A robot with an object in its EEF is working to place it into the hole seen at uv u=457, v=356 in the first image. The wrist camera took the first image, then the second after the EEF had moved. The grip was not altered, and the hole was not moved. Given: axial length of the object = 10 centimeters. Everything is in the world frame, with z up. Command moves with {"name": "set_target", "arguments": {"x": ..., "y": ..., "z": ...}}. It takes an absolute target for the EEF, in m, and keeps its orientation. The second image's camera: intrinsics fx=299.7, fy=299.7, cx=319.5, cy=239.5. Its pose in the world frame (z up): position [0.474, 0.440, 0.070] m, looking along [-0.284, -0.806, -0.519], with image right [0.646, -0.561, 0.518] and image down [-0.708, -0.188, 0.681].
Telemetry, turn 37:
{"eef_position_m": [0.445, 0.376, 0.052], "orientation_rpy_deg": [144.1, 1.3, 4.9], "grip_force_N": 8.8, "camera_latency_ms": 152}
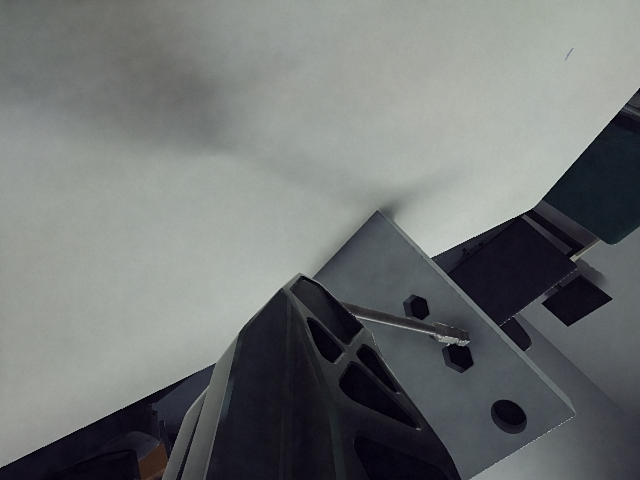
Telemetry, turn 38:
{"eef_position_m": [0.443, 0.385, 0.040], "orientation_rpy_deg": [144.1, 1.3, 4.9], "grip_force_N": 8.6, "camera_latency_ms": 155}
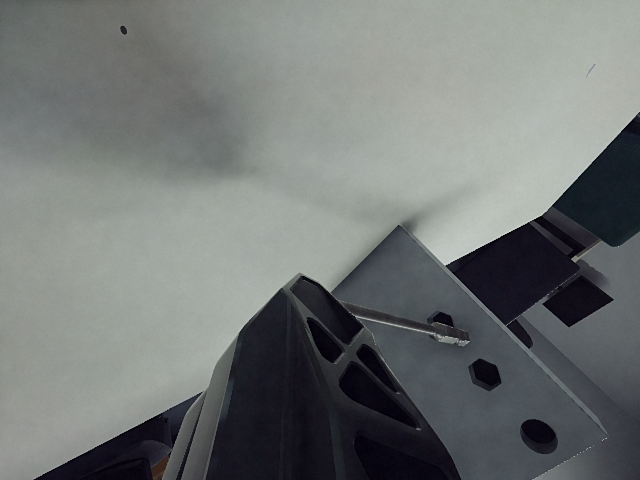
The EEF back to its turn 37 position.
{"name": "set_target", "arguments": {"x": 0.445, "y": 0.376, "z": 0.052}}
